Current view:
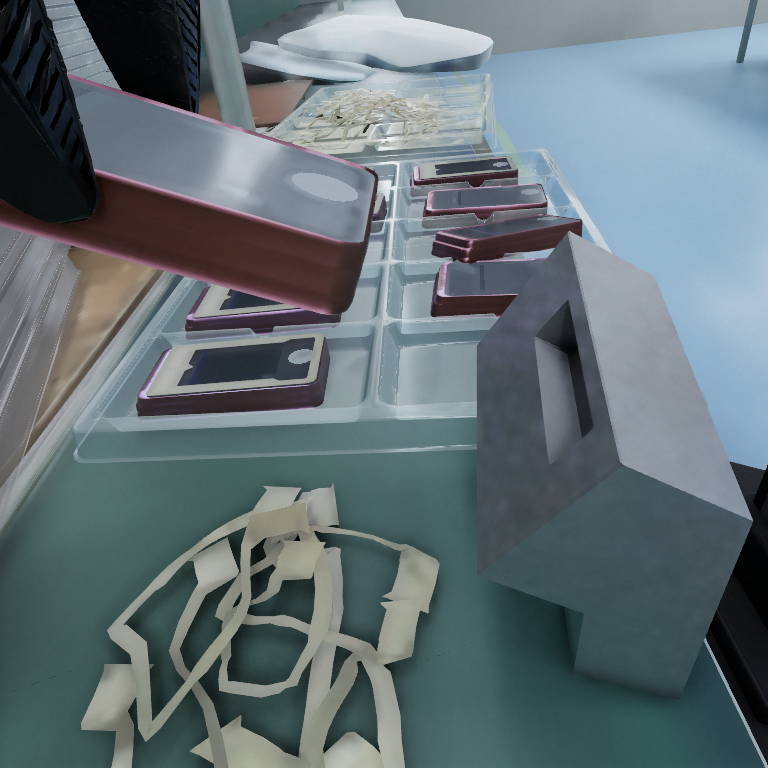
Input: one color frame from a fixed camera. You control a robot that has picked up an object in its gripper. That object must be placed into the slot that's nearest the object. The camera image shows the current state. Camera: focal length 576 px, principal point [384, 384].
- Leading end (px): [366, 237]
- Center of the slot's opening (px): [559, 375]
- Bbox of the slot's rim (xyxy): [534, 298, 593, 466]
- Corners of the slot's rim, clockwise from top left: [568, 298], [593, 428], [549, 466], [534, 336]
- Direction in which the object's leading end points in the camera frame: [0.96, 0.25, 0.13]
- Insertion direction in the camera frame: [0.90, 0.38, 0.22]
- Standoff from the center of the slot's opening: 66.0 mm
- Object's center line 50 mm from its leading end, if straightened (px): [156, 136]
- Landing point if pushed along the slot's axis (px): [596, 348]

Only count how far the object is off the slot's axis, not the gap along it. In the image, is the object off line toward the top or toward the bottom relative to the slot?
Toward the top

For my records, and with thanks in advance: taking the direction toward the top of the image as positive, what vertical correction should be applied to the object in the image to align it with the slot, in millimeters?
-10.7 mm

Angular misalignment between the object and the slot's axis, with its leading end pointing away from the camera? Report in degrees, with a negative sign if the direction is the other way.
-3

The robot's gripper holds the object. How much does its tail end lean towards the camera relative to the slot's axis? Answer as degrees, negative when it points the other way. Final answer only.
-3

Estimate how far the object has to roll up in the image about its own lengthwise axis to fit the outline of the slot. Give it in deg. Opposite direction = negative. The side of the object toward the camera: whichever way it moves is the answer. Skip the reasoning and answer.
-9

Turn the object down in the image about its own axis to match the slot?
Yes

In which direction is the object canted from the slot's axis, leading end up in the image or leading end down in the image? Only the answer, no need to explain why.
Up

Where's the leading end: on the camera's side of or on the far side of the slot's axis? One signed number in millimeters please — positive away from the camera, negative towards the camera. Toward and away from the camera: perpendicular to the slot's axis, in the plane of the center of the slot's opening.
-11.0

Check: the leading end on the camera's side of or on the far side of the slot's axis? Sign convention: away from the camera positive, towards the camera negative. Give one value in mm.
-11.0
